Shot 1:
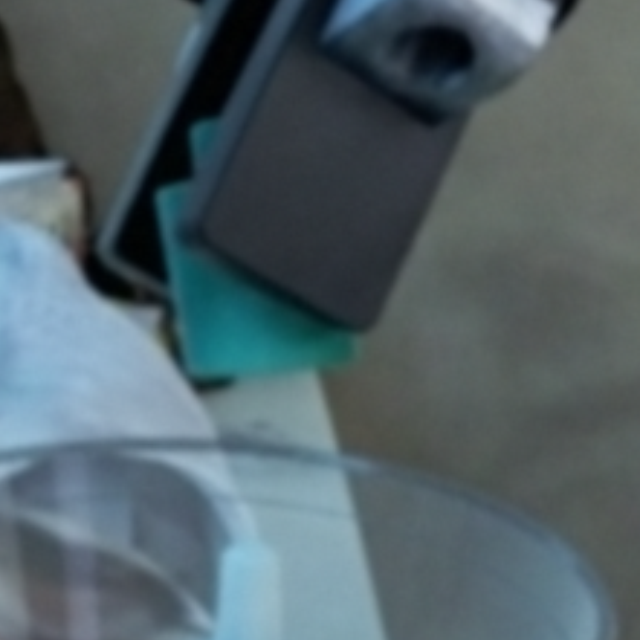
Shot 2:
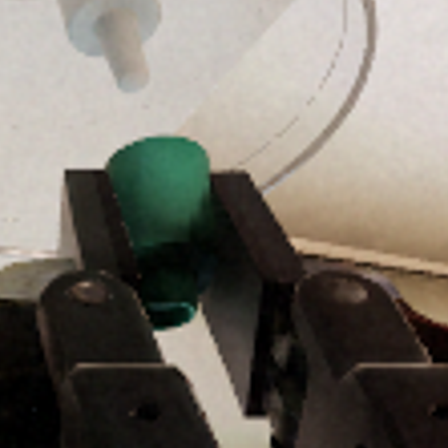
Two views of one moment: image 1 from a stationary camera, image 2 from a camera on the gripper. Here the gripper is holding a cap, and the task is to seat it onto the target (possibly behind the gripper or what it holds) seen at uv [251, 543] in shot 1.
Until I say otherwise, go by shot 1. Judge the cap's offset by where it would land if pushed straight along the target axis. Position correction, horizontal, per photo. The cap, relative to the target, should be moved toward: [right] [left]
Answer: Left
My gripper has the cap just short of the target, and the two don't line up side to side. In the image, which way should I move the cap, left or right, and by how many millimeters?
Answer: Left, 1.5 mm
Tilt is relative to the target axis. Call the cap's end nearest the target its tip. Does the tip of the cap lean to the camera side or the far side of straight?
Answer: It leans to the camera side, by 10°.
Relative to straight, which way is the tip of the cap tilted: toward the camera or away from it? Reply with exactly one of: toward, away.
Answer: toward
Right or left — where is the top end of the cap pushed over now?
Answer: It is pushed over to the left.
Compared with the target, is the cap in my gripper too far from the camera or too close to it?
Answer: It's too far from the camera.
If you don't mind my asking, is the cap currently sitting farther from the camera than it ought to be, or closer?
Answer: farther
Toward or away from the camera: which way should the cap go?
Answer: Toward the camera
